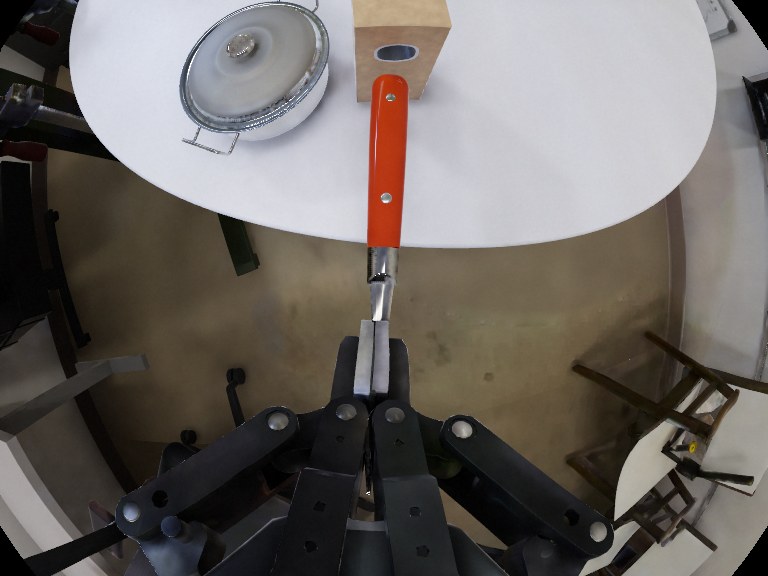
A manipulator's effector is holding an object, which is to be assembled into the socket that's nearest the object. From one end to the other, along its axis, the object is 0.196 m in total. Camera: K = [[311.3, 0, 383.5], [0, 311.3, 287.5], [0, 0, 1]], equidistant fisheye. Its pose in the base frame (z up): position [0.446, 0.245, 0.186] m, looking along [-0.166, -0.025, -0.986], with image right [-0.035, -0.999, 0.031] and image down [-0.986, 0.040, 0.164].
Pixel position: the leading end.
(390, 76)
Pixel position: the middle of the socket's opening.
(396, 53)
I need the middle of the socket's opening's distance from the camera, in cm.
16.8 cm
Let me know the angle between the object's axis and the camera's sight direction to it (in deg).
50 degrees
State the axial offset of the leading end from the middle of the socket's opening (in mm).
11.7 mm
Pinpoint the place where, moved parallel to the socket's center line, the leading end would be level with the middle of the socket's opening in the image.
(388, 58)
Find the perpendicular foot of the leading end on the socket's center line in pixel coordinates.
(399, 71)
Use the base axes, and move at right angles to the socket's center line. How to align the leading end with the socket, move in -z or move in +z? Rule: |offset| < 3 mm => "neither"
+z
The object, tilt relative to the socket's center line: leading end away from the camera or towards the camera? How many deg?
away, 11 degrees
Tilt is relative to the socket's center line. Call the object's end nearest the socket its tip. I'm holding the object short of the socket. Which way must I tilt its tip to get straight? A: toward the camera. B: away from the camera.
A
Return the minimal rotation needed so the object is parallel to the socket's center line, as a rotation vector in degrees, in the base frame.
[1, -10, 8]
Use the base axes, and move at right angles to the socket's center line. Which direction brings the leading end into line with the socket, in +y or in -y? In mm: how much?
-y, 3.7 mm
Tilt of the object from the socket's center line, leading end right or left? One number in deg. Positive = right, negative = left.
7
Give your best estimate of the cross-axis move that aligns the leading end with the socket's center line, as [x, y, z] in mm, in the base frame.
[0.2, -3.7, 4.7]
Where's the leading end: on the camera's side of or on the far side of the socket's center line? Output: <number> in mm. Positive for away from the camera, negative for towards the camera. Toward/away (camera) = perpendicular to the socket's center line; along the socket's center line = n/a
4.2
